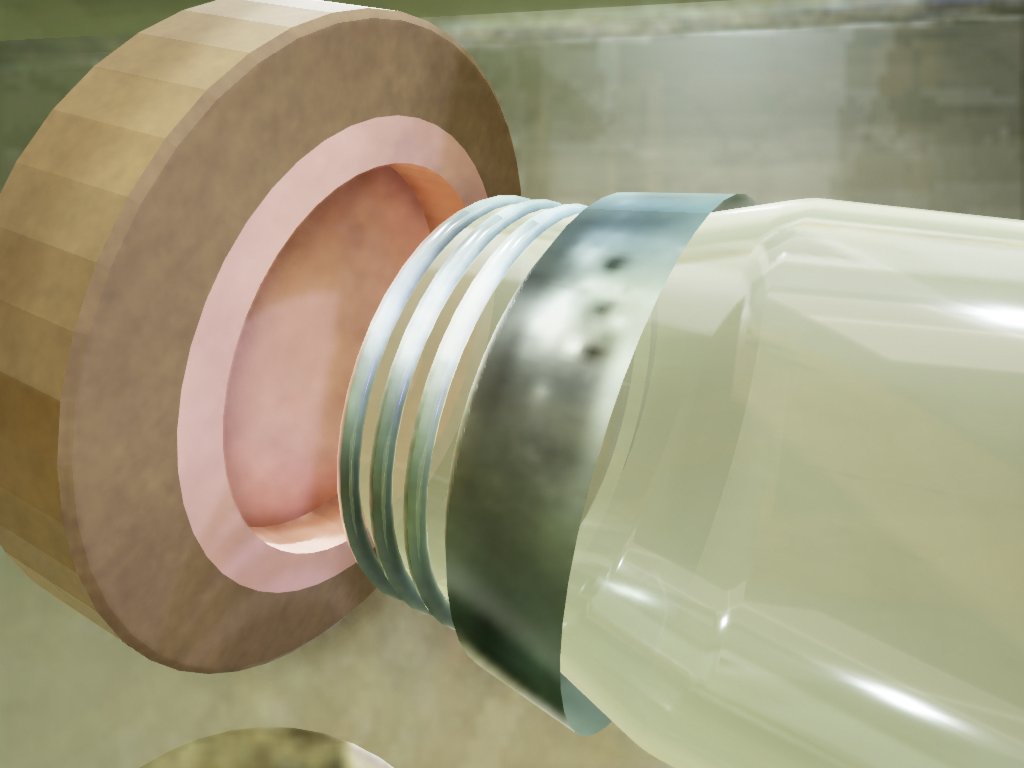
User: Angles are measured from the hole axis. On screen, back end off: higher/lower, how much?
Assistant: Higher, 2°
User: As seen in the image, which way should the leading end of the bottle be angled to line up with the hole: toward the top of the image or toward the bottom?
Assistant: top
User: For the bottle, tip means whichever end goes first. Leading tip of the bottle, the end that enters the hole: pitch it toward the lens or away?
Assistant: Toward the lens
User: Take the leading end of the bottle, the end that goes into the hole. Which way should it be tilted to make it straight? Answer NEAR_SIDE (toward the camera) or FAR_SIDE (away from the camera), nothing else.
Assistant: NEAR_SIDE
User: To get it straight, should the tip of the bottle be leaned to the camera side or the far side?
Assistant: Lean it 8° to the camera side.
